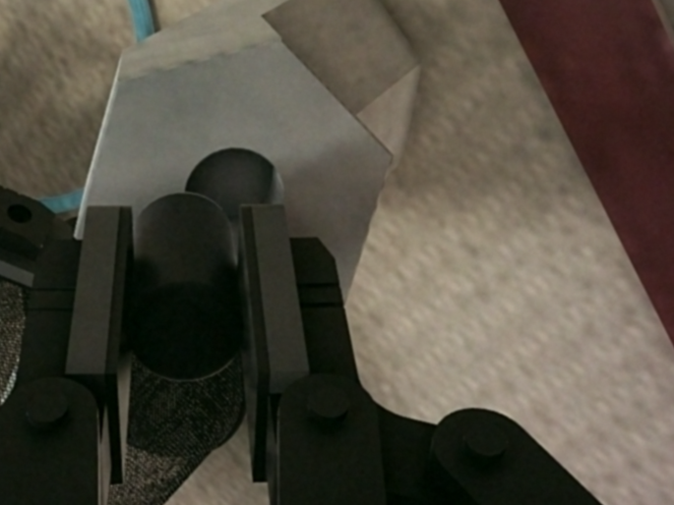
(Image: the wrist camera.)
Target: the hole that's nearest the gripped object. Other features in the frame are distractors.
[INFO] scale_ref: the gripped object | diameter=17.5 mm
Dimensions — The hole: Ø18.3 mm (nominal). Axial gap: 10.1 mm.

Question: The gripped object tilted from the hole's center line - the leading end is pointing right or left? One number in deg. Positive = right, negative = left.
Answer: 3

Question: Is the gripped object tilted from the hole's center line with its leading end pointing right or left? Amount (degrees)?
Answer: 3° right

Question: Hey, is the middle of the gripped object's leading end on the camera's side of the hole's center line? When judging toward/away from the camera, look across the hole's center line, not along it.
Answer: No

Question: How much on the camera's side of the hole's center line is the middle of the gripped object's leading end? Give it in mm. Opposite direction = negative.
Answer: -2.0

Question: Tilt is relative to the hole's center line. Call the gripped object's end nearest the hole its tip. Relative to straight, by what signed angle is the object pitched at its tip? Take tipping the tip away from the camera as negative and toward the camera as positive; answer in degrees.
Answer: +12°

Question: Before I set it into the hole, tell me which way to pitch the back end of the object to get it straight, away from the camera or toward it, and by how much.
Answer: Toward the camera by 12°
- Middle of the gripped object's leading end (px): [182, 233]
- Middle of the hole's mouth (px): [234, 196]
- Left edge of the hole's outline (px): [184, 205]
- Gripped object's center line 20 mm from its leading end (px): [184, 295]
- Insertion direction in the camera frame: [-0.06, -0.20, 0.98]
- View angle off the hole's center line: 16°
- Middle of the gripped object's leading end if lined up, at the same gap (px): [238, 211]
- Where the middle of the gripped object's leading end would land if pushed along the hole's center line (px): [180, 217]
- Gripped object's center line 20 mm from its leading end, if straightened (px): [185, 270]
